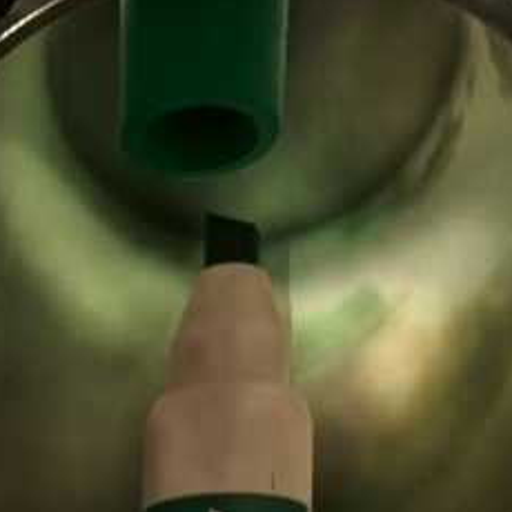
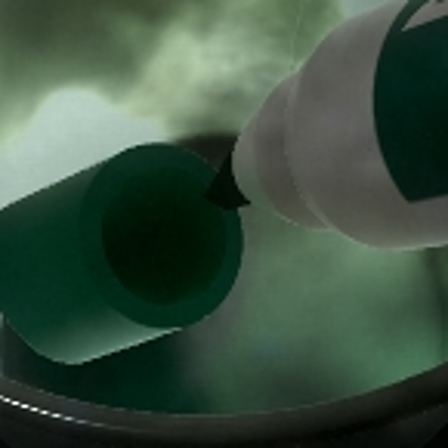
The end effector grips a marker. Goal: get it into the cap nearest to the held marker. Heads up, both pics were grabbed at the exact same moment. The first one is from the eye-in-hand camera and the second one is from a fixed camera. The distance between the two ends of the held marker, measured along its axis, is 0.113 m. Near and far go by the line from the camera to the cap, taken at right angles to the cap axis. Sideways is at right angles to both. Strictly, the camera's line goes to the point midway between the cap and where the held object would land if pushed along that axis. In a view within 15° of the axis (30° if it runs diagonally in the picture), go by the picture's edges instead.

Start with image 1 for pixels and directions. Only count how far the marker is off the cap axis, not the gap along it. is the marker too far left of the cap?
no

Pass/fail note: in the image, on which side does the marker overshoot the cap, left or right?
Right

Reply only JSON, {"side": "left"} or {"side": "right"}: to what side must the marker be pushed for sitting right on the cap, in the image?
{"side": "left"}

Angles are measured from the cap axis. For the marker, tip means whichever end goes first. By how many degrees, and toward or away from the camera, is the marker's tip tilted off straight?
4 degrees, toward the camera.

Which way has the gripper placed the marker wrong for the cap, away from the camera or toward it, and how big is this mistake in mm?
Toward the camera, 1 mm.

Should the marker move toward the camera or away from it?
away
